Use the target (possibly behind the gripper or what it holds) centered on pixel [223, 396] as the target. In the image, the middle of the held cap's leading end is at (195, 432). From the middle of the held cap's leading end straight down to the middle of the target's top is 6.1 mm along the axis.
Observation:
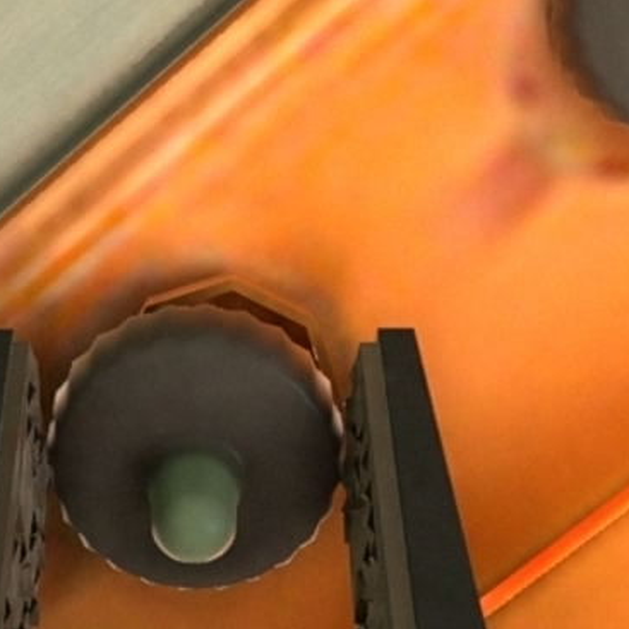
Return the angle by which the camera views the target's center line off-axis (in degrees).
13.4°
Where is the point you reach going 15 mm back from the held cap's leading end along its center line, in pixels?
(194, 494)
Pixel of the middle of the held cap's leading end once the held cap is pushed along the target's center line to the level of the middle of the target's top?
(195, 420)
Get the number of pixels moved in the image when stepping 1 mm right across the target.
7.8
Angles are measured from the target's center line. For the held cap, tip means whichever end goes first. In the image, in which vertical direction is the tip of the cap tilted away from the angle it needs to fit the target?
Up
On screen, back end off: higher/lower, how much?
Lower, 13.3°
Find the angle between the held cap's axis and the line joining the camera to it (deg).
28.1°
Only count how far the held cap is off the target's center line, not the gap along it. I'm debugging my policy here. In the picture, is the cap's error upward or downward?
Downward
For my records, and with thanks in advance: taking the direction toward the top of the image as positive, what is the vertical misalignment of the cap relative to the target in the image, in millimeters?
-3 mm
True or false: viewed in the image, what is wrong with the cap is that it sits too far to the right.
False
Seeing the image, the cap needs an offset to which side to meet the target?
The right
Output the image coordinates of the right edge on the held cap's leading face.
(340, 435)
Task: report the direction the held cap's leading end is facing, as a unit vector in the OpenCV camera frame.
[0.06, -0.40, 0.91]
